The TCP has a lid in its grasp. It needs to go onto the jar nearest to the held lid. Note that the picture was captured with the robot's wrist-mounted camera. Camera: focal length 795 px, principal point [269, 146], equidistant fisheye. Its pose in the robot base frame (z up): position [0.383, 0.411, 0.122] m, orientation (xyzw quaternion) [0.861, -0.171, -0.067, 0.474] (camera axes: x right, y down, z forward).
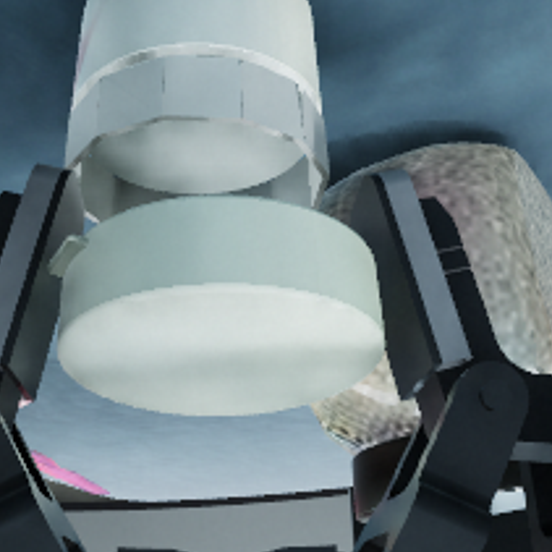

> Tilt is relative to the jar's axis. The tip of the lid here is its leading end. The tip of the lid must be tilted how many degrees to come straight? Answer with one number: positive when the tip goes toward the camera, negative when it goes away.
+5°
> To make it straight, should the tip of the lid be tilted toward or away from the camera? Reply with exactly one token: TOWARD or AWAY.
TOWARD
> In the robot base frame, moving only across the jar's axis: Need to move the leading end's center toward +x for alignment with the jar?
no
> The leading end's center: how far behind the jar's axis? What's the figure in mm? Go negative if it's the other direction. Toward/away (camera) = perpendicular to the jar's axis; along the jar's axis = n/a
-7.8
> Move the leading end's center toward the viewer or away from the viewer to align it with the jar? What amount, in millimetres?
away, 7.8 mm
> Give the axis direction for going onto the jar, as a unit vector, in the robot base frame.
[0.00, 0.00, -1.00]
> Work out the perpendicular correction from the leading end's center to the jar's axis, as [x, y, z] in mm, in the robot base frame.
[-7.0, -5.4, 0.0]
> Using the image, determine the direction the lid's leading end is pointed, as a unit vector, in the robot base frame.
[-0.03, -0.08, -1.00]
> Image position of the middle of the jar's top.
[196, 191]
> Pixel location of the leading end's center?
[219, 280]
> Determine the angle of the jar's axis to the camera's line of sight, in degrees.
60 degrees
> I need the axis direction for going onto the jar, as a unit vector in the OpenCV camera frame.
[-0.05, -0.84, 0.54]
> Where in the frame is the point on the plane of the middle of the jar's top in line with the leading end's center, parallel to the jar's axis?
[217, 171]
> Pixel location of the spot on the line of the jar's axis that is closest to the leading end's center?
[196, 297]
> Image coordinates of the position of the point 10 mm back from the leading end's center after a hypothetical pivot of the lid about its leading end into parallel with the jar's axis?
[220, 334]
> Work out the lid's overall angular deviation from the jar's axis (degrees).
5 degrees
